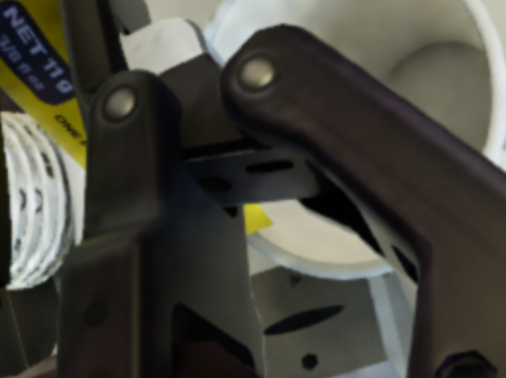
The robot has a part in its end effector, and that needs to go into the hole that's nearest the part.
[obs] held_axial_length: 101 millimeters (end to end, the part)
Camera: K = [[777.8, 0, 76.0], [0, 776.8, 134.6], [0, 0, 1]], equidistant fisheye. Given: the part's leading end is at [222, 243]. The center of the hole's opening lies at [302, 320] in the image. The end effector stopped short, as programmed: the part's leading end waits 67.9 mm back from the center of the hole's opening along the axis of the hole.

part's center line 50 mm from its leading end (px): [121, 130]
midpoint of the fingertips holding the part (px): [22, 22]
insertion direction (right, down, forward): [0.55, 0.52, 0.65]
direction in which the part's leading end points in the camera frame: [0.56, 0.58, 0.60]
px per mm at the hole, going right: 2.9
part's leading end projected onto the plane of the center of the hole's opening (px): [306, 328]
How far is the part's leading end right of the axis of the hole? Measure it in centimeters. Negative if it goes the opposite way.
0.09
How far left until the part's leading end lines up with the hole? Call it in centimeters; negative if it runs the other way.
0.09
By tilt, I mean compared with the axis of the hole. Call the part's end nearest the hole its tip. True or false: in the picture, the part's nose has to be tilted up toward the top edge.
True
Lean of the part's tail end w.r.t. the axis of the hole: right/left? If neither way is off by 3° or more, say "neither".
neither
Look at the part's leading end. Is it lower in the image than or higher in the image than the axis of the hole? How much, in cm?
lower, 0.35 cm
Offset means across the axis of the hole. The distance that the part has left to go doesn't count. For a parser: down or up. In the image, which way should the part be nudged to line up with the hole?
up
